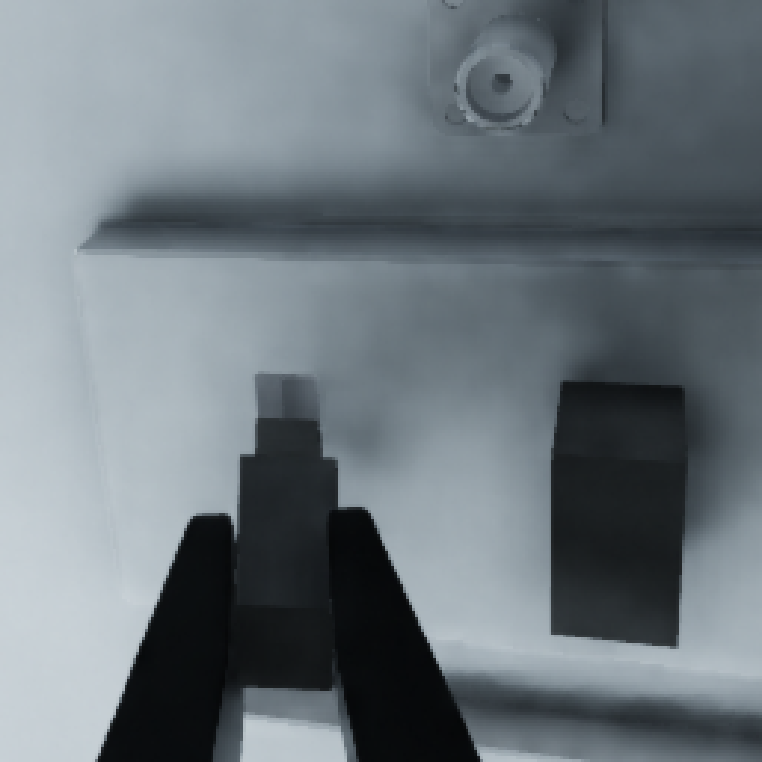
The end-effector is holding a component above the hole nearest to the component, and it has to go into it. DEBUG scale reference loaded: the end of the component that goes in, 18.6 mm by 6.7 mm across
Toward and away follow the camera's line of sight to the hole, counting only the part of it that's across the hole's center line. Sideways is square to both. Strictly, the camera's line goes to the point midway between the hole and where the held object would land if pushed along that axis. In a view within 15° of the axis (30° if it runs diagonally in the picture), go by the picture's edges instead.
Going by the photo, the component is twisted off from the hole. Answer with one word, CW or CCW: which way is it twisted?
CW

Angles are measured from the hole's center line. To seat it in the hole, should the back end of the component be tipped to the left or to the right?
left

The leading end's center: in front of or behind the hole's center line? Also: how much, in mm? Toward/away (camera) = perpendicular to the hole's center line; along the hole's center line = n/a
0.9 mm in front

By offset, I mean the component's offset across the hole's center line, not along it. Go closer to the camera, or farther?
Farther.

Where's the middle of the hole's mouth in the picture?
(291, 448)

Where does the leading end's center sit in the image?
(284, 490)

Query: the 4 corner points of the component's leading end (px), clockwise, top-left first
(256, 417), (318, 420), (310, 559), (251, 556)

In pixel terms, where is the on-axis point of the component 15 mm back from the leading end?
(284, 576)

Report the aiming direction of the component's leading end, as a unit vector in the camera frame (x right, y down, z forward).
[0.05, -0.43, 0.90]

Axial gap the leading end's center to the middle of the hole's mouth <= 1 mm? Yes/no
No

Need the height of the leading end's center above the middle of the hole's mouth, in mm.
9.6

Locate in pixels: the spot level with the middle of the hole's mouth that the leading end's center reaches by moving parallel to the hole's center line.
(304, 448)

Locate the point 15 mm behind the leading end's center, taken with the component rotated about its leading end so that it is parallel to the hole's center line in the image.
(246, 567)
